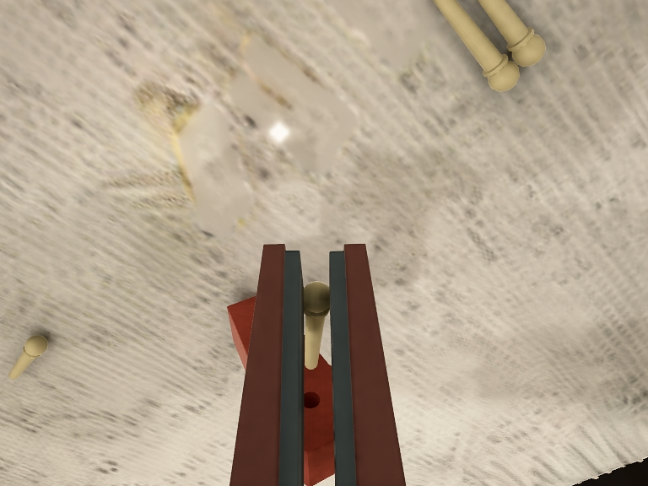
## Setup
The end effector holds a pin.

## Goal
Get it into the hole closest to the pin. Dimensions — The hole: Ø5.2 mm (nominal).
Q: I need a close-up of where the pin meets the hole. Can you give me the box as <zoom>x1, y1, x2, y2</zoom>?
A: <zoom>220, 240, 400, 420</zoom>
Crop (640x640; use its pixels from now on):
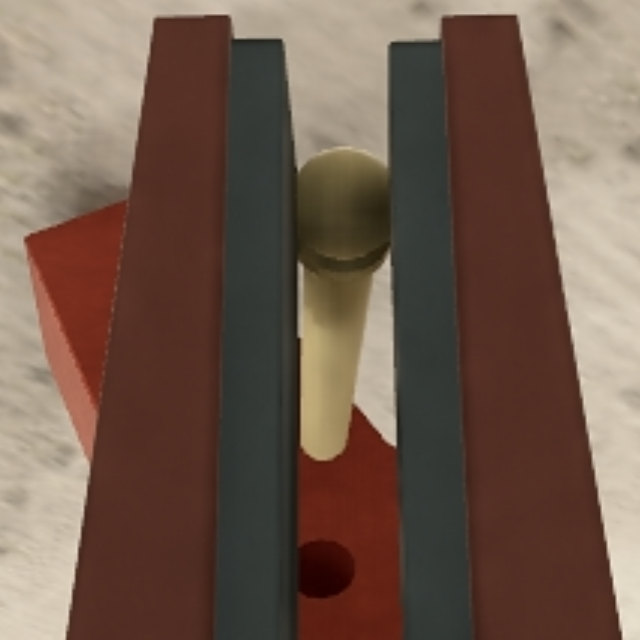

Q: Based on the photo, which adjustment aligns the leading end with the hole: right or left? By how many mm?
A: 0.6 mm left

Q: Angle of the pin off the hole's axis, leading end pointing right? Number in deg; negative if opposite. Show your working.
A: Leading end at (322, 447)
30 mm back along its center line: (346, 169)
If it were straight, that would be at (307, 145)
The difference has a component of 37.5 px right
At about 15.66 px/mm, that's 37.5 / 15.66 = 2.4 mm
Its tail end leans asin(2.4 / 30) = 5° that way, so its leading end points left
Answer: -5

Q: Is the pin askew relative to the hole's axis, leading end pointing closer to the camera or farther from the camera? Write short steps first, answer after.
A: If it were straight, the pin would be seen about 39° from end-on
It's seen about 35° from end-on
Its tail end leans 39 - 35 = 4° closer to the camera, so its leading end points farther from the camera
Answer: Farther

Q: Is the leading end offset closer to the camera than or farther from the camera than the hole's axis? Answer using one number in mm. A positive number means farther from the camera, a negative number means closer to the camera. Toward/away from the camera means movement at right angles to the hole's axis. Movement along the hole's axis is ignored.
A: 5.5

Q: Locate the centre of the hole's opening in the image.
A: (321, 568)

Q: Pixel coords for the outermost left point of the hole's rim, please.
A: (286, 570)

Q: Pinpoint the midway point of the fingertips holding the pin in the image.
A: (340, 146)

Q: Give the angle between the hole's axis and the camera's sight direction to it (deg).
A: 35

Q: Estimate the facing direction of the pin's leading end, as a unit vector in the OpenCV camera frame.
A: [-0.07, 0.76, 0.65]

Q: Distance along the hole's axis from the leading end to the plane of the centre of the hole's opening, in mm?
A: 7.1 mm

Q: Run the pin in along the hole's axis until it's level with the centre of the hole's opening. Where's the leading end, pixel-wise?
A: (325, 506)

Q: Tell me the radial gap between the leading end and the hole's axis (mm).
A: 5.6
